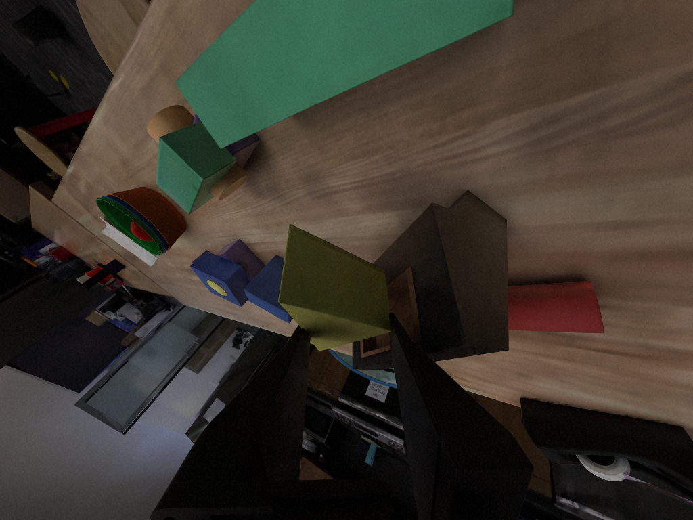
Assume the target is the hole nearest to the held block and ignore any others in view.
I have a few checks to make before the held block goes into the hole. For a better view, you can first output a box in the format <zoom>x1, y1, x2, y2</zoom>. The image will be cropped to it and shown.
<zoom>170, 150, 480, 460</zoom>
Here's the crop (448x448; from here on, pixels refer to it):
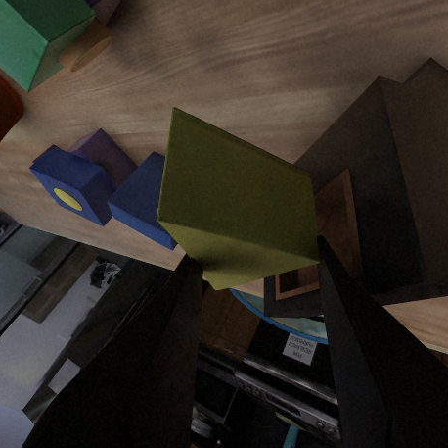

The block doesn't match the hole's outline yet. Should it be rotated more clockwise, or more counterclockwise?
It should be rotated more clockwise.

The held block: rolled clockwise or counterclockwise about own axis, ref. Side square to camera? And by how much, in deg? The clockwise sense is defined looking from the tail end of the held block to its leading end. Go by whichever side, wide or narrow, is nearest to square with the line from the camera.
counterclockwise, 24°

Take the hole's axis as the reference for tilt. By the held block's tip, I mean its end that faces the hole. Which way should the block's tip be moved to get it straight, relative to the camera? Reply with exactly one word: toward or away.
toward

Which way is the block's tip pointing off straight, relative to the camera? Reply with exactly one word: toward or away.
away

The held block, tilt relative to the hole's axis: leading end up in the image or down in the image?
down

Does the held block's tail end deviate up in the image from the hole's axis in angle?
yes
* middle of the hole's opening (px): [307, 243]
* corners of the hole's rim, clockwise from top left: [278, 226], [342, 179], [354, 270], [279, 294]
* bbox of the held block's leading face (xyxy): [217, 174, 325, 291]
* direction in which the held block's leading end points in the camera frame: [0.75, 0.33, 0.57]
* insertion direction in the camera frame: [0.94, 0.19, 0.29]
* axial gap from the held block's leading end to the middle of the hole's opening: 28 mm
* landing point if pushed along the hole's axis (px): [310, 243]
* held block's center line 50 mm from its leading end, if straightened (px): [158, 223]
